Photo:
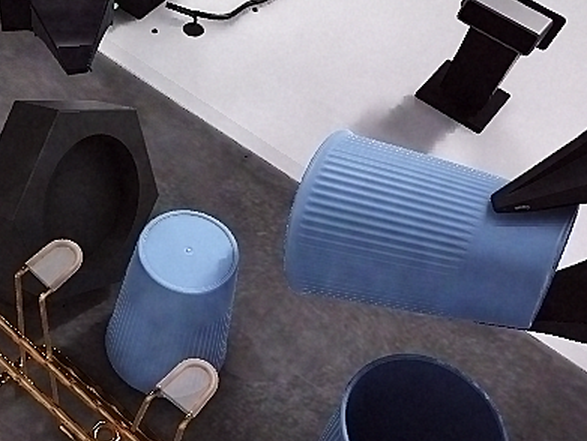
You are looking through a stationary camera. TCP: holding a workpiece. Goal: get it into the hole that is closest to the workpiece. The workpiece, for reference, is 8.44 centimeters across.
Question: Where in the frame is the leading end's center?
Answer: (321, 215)
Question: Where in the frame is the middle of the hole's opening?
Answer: (94, 206)
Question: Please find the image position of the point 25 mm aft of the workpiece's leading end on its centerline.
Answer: (368, 225)
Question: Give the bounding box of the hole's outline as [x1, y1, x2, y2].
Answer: [42, 134, 138, 273]
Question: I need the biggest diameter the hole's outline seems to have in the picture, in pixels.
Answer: 141 px
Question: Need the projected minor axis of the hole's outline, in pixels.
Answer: 93 px
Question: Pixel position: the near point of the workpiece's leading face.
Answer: (292, 202)
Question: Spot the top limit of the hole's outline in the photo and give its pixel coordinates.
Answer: (112, 136)
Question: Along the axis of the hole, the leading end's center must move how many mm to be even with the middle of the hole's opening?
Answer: 136.1 mm
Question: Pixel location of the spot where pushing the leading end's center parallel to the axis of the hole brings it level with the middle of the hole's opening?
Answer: (125, 163)
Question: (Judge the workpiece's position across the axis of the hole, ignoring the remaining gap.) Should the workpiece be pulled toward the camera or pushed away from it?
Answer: pulled
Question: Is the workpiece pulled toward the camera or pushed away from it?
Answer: pushed
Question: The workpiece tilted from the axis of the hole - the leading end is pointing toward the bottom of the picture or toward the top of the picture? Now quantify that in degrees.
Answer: down, 2°
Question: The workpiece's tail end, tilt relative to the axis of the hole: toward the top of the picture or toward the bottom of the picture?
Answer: up
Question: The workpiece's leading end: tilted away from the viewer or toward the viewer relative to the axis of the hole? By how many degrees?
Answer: toward, 2°
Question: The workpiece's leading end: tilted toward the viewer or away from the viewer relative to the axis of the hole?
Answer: toward
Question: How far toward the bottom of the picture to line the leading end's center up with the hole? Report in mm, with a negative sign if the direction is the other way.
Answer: 30.1
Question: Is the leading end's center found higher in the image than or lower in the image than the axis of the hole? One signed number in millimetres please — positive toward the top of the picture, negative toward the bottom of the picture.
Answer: 30.1
